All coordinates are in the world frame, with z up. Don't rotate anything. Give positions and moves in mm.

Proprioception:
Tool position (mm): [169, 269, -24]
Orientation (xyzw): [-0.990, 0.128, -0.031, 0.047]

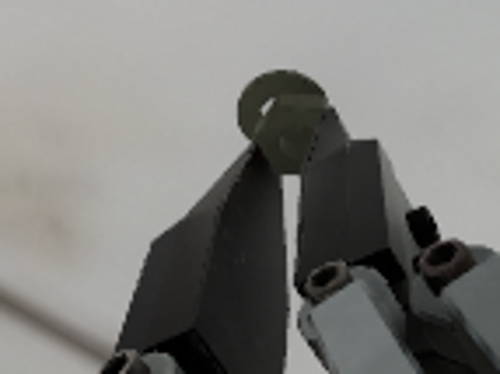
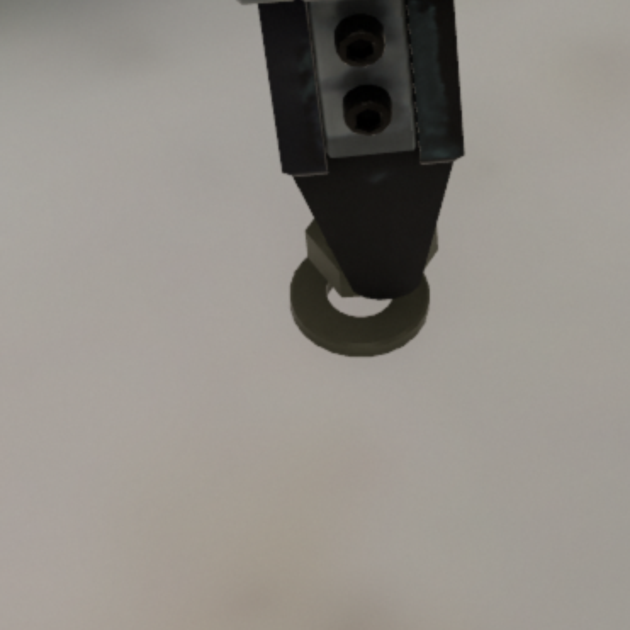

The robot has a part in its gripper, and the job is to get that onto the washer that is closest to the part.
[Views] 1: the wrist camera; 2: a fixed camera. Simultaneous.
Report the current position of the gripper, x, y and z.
[169, 269, -24]
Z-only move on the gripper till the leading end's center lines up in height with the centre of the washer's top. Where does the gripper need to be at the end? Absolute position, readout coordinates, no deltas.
[169, 269, -27]
